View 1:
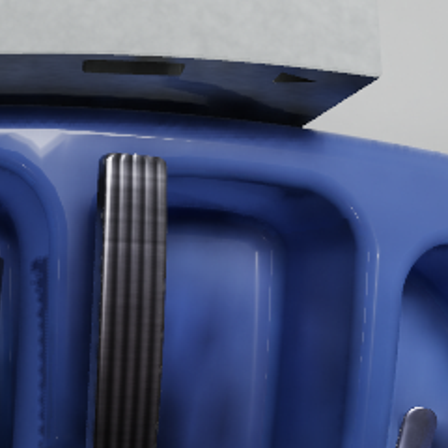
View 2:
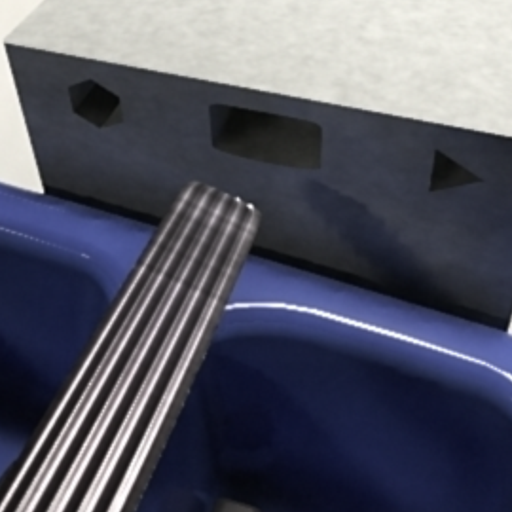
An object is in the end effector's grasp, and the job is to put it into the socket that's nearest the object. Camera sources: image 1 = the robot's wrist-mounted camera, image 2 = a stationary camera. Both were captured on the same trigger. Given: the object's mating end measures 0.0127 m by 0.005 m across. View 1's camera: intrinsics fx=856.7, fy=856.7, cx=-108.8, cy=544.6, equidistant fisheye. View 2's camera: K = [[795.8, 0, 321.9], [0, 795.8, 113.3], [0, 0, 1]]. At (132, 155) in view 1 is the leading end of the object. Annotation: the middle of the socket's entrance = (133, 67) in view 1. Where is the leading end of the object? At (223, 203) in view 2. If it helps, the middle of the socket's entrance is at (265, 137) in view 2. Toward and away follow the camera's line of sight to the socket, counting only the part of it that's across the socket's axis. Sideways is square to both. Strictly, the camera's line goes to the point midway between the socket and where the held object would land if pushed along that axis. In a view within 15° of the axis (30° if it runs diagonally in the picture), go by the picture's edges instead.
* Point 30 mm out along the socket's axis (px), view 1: (135, 229)
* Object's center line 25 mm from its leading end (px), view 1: (129, 294)
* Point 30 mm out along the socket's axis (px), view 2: (192, 286)
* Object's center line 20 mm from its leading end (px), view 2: (162, 319)
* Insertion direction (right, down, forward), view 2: [0.25, -0.61, 0.75]
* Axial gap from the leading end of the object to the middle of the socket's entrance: 1.68 cm
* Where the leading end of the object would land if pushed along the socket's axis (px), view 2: (261, 127)
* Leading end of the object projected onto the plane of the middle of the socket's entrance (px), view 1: (130, 65)
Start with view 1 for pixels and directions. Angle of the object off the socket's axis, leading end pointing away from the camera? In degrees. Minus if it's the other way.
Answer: -1
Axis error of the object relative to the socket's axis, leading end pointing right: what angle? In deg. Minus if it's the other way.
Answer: +1
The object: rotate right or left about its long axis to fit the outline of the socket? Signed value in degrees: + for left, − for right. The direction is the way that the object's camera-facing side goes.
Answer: +19
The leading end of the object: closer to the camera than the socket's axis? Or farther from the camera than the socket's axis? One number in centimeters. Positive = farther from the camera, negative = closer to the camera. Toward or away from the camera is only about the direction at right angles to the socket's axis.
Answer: -0.20
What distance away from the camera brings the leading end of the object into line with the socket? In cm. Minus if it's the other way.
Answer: +0.20
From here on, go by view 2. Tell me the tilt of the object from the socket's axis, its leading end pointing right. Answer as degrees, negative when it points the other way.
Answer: +1
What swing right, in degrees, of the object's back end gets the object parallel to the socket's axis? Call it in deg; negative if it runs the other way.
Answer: +1
